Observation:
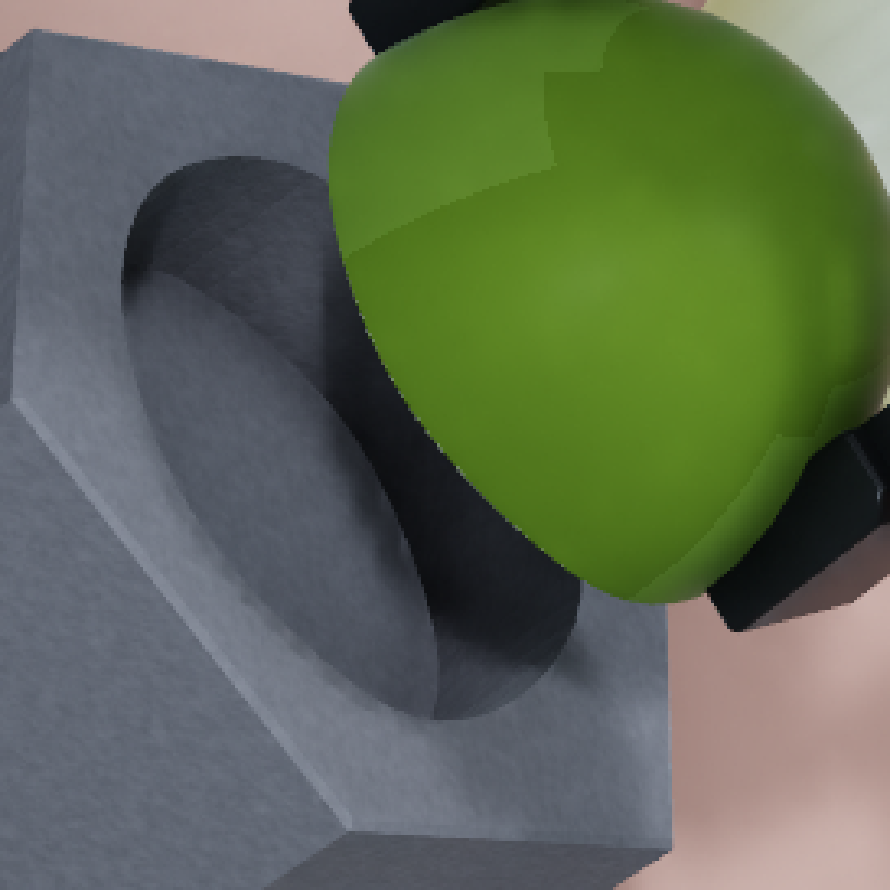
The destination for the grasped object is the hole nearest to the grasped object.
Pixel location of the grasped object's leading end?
(564, 322)

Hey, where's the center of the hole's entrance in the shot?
(359, 437)

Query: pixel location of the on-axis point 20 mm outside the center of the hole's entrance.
(529, 317)

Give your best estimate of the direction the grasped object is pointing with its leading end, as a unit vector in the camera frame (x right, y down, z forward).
[-0.69, 0.50, 0.52]

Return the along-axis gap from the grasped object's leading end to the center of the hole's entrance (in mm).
24.3

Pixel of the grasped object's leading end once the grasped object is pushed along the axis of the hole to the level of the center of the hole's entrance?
(356, 468)

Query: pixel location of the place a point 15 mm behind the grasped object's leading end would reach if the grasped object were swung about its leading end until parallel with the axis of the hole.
(695, 229)

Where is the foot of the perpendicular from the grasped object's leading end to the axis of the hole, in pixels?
(566, 291)

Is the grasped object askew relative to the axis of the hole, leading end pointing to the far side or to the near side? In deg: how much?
1.2 degrees to the far side

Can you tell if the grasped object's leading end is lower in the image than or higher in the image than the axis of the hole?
Lower

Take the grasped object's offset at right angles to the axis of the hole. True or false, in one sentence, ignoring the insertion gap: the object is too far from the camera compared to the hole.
False, it is not too far from the camera.

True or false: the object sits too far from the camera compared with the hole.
False

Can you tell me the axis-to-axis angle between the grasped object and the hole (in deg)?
1.2
